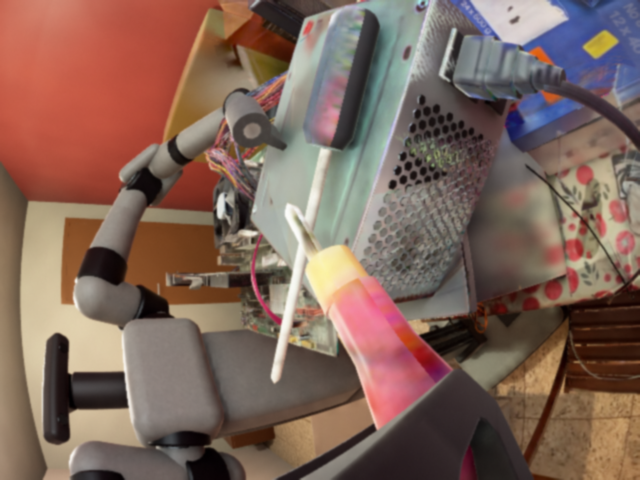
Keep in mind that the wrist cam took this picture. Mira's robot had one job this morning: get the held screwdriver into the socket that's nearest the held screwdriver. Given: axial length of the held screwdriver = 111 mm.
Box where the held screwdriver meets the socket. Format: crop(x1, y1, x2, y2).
crop(180, 60, 410, 290)
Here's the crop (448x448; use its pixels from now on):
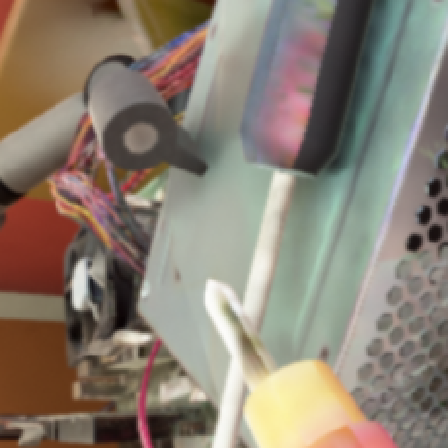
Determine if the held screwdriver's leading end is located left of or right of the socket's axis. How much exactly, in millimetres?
0 mm
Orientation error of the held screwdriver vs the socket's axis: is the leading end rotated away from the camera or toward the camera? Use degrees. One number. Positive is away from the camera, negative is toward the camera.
-1
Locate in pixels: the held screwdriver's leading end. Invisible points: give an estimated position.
(208, 279)
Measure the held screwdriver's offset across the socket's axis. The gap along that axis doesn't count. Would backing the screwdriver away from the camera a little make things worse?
No
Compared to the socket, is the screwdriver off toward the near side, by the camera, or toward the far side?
Toward the near side, 6 mm.
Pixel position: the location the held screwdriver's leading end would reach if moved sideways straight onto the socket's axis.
(219, 299)
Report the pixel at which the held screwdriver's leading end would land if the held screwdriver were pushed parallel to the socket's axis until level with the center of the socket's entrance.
(131, 120)
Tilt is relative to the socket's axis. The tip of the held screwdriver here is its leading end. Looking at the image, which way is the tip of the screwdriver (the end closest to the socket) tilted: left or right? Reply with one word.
left
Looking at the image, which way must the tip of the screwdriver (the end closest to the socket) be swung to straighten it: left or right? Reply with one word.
right
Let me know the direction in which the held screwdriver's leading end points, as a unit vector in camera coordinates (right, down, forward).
[-0.42, -0.70, 0.58]
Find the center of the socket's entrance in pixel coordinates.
(140, 138)
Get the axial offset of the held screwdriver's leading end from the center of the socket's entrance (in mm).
70
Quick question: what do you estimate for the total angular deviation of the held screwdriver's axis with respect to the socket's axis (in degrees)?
2
